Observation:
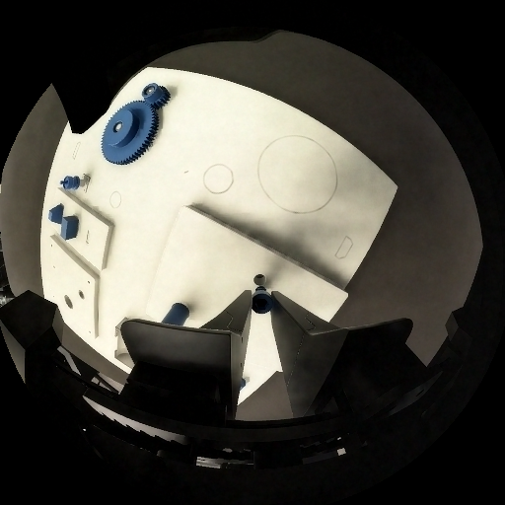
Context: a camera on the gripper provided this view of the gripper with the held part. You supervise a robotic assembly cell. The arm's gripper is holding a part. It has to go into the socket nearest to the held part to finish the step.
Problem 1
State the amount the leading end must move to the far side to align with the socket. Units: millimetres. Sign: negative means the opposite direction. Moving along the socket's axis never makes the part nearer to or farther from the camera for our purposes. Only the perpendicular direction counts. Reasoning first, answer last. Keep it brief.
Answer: Leading end at (260, 291), socket at (259, 280)
Gap along the axis ≈ 5.2 mm
Pushed straight in, it lands at (260, 288)
Its miss has a component of 8.1 px to the far side
Scale that way ≈ 1.23 px/mm
Offset = 8.1 / 1.23 = 6.6 mm
Answer: -6.6

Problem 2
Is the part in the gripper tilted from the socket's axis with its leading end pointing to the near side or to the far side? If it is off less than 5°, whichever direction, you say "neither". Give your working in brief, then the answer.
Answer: Leading end at (260, 291)
20 mm back along its center line: (261, 299)
If it were straight, that would be at (262, 305)
The difference has a component of 5.5 px to the near side
At about 1.38 px/mm, that's 5.5 / 1.38 = 4.0 mm
Its rear end leans asin(4.0 / 20) = 12° that way, so its leading end points to the far side
Answer: Far side
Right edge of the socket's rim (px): (266, 279)
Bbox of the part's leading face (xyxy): [255, 285, 266, 296]
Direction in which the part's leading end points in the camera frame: [0.02, -0.05, 1.00]
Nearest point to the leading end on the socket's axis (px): (260, 282)
